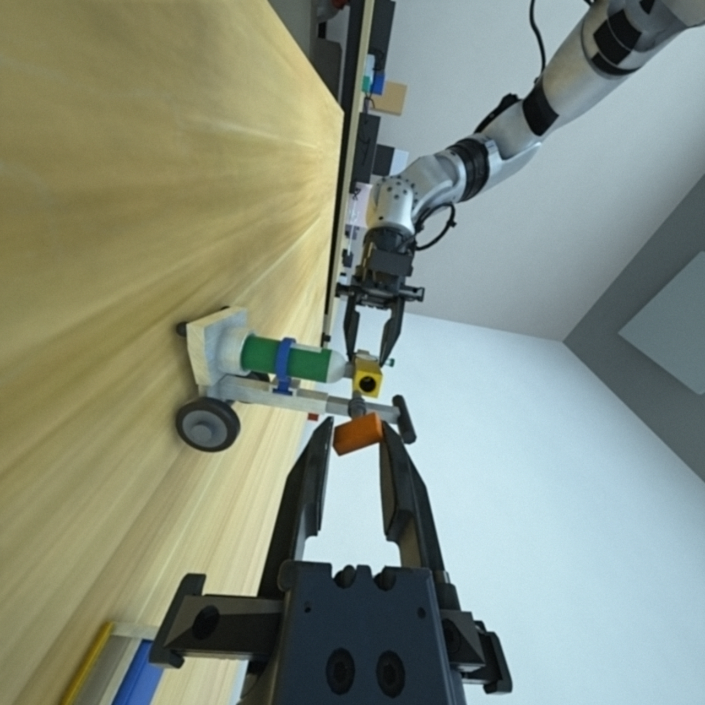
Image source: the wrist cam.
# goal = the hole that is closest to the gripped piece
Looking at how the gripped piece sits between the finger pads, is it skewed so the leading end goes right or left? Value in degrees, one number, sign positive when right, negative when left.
0

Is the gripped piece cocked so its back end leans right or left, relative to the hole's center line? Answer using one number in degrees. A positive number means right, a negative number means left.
-1

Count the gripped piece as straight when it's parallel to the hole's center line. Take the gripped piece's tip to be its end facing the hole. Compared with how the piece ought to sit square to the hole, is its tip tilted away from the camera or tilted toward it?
Toward it

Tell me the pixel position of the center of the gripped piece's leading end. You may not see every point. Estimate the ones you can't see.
(356, 391)

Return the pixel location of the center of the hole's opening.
(367, 384)

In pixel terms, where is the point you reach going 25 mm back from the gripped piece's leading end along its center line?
(357, 412)

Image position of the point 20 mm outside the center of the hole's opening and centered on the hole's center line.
(369, 394)

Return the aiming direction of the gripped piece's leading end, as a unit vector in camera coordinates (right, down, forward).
[0.01, -0.38, 0.93]

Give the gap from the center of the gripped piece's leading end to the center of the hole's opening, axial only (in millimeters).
13.5 mm

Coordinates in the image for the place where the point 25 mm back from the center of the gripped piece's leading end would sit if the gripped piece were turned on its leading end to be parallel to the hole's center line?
(357, 405)

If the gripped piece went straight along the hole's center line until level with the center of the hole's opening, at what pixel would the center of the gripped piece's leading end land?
(356, 384)
